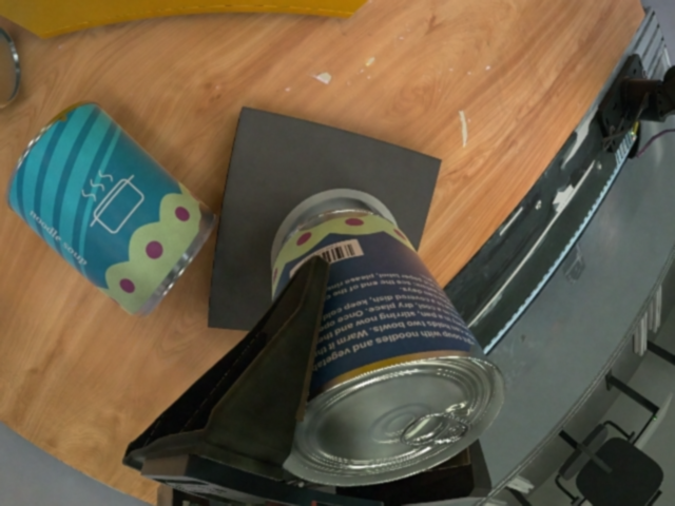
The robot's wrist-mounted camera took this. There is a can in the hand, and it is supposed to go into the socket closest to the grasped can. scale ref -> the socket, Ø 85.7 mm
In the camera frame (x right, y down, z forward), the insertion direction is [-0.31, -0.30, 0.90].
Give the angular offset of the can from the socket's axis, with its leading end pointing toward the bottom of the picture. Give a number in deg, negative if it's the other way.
-11

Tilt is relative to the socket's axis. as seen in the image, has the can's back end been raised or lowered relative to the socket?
it's been lowered.

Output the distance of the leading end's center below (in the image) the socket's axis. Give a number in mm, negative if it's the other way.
-3.7

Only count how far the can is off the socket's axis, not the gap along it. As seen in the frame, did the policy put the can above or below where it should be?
Above

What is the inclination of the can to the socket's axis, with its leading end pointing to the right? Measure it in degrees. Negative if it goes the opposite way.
9

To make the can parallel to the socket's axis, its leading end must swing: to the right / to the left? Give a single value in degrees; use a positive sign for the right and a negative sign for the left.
-9

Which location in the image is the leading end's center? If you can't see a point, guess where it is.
(344,272)

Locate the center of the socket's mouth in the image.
(340,257)

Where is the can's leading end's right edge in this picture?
(410,270)

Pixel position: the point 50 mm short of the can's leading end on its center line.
(362,328)

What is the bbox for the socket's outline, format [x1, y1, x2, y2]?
[279, 197, 394, 312]

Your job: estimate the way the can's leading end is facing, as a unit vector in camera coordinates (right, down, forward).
[-0.16, -0.49, 0.86]

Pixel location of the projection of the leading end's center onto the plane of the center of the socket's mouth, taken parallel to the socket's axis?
(326,254)

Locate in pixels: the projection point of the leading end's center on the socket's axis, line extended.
(359,276)

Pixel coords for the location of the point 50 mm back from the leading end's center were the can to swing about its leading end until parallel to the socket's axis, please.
(379,309)
